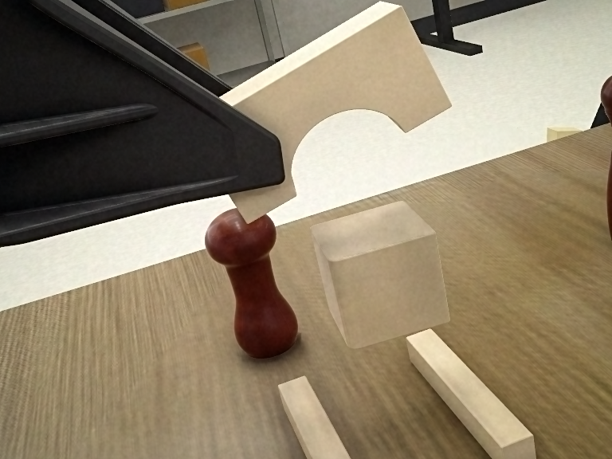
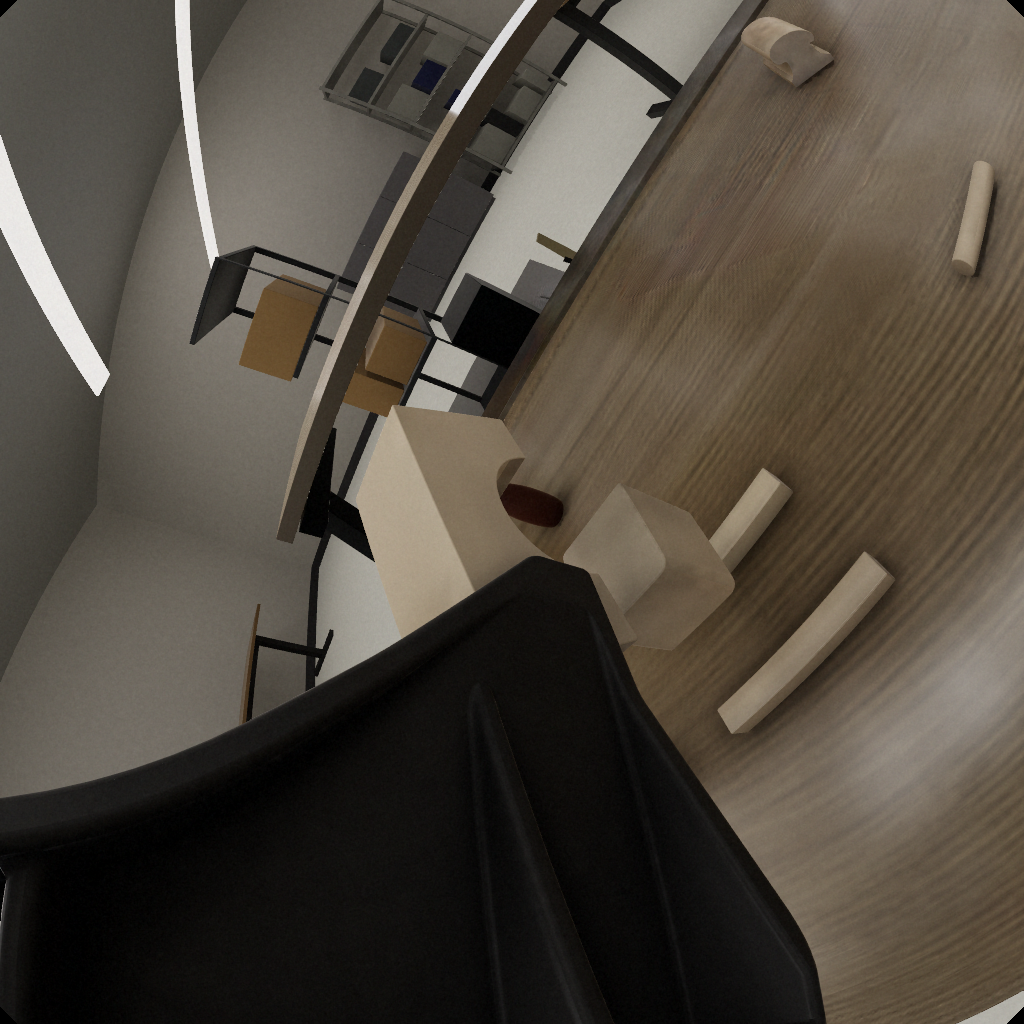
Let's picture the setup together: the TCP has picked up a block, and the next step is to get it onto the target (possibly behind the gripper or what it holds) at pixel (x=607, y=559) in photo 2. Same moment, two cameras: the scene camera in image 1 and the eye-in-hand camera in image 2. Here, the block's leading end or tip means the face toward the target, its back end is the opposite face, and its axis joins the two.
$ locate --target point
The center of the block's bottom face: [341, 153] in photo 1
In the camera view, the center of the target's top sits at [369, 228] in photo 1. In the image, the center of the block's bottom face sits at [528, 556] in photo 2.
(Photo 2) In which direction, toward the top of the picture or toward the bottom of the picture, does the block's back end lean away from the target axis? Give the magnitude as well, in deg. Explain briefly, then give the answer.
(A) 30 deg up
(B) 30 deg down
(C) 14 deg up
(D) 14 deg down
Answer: Leading end at [528, 556]
20 mm back along its center line: [450, 561]
If it were straight, that would be at [447, 535]
The difference has a component of 23.6 px toward the bottom of the picture
At about 4.94 px/mm, that's 23.6 / 4.94 = 4.8 mm
Its back end leans asin(4.8 / 20) = 14° that way, so its leading end points toward the top of the picture
Answer: D
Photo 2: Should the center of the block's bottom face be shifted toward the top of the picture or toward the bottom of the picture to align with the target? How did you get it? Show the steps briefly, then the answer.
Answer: Leading end at [528, 556], target at [607, 559]
Gap along the axis ≈ 22.8 mm
Pushed straight on, it lands at [603, 576]
Its miss has a component of 17.1 px toward the bottom of the picture
Scale that way ≈ 4.02 px/mm
Offset = 17.1 / 4.02 = 4.3 mm
Answer: up
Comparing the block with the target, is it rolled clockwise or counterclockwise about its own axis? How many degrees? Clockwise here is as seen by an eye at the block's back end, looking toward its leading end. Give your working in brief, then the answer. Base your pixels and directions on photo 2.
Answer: Across its leading end, its midline runs from [476, 462] to [594, 677]
Matched to the target, that would run from [472, 470] to [601, 670]
So it's rolled about 5° clockwise
Answer: clockwise, 5 deg
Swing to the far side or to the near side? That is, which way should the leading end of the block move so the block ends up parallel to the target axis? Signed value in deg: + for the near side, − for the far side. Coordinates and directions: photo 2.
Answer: +10
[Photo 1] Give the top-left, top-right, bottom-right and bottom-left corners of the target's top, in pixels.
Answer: [308, 225], [404, 198], [436, 231], [328, 262]
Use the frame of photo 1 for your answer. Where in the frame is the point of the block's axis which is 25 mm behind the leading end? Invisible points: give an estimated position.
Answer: [297, 75]
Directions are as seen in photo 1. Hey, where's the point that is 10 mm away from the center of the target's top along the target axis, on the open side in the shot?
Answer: [362, 196]
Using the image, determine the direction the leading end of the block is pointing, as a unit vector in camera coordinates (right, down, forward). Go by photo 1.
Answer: [0.50, 0.81, 0.32]
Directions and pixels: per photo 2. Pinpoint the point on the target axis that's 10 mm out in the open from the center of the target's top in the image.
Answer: [577, 551]
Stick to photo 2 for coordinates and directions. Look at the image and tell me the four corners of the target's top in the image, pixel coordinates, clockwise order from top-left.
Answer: [618, 480], [669, 564], [594, 642], [560, 555]
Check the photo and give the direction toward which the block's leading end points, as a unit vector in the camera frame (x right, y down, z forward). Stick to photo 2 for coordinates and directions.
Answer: [0.79, 0.01, 0.62]
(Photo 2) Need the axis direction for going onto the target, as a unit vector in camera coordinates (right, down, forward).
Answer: [0.84, 0.26, 0.47]
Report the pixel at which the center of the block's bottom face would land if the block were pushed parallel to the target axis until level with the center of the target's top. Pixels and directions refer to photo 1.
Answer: [357, 227]
